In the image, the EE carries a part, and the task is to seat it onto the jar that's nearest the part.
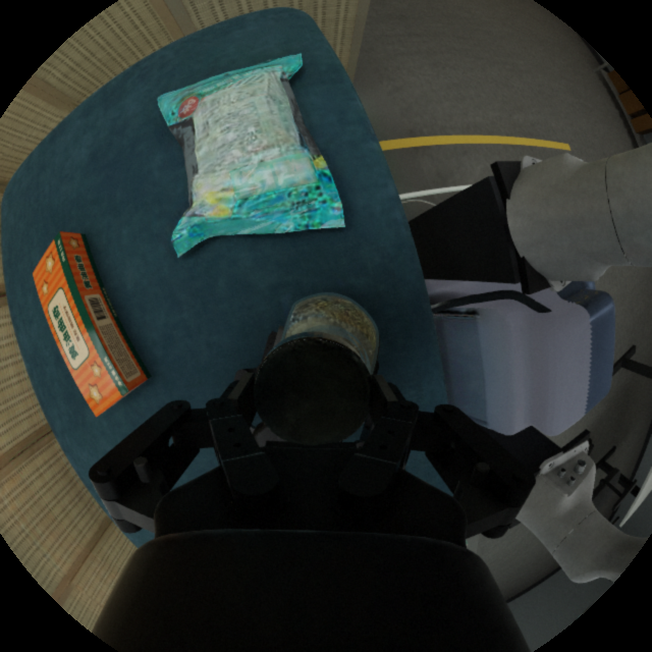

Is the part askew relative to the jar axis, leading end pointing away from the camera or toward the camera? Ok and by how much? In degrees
2.4 deg away
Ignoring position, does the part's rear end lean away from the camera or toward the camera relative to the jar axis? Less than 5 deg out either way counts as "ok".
ok
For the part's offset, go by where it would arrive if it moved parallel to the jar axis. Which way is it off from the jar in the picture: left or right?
Left
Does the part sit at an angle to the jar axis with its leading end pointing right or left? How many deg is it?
0.1 deg right
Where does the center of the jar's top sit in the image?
(326, 373)
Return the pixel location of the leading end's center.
(313, 386)
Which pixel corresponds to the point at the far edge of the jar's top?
(327, 413)
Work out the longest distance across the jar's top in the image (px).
89
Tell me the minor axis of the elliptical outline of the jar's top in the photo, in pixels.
83
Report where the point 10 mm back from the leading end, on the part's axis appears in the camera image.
(313, 392)
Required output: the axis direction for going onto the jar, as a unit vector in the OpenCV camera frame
[-0.03, -0.18, 0.98]
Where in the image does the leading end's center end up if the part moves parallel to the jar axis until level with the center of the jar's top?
(313, 372)
